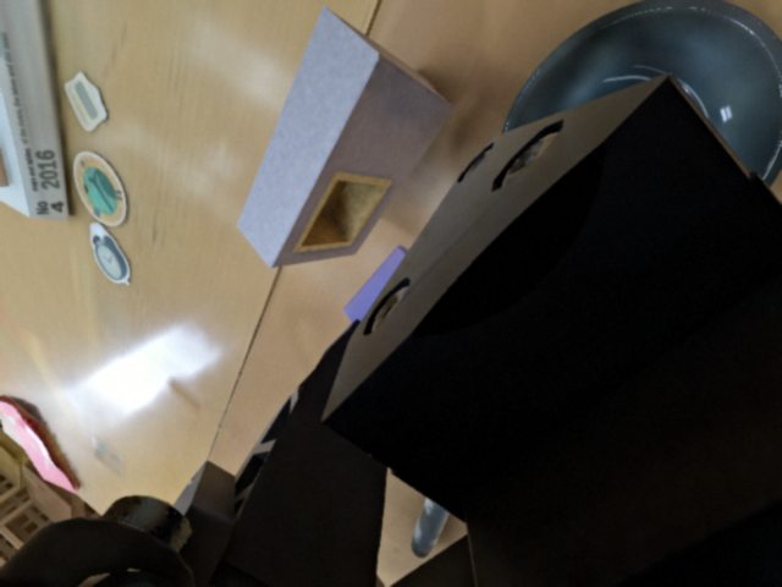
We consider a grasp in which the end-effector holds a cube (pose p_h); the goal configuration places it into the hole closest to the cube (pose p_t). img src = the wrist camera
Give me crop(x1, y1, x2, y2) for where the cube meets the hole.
crop(210, 60, 480, 330)
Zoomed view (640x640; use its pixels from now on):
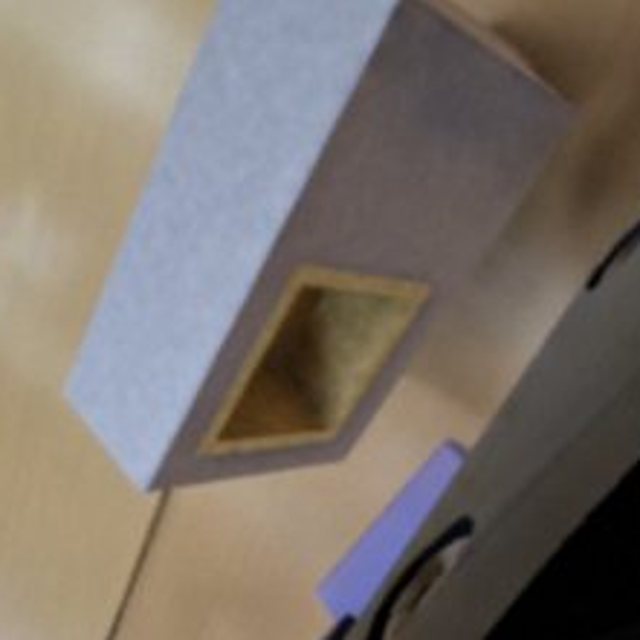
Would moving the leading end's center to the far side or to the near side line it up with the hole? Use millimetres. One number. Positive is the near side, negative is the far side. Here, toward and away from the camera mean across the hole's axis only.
-8
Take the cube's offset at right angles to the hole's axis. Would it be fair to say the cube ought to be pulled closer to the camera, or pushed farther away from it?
pushed
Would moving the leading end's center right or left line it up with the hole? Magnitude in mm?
right, 4 mm
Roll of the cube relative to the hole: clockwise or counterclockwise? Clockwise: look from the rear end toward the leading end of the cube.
clockwise
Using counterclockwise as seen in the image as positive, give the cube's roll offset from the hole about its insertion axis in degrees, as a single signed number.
-13
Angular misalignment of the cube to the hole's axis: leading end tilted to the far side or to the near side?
far side
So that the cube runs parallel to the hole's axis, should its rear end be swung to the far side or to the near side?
far side
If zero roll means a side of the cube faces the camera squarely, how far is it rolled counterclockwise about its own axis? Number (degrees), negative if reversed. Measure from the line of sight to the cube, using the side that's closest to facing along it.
+19
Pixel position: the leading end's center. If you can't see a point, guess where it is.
(428, 527)
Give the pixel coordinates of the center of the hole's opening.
(318, 368)
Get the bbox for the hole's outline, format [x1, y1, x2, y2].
[214, 284, 415, 442]
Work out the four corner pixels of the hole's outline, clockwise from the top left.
(301, 284), (415, 298), (329, 430), (214, 442)
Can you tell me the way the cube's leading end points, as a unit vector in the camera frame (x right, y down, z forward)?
[-0.57, -0.71, 0.42]
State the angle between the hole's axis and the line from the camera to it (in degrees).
61 deg
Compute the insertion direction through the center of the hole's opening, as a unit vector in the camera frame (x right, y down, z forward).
[-0.64, -0.73, 0.25]
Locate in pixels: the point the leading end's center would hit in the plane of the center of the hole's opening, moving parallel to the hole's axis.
(283, 365)
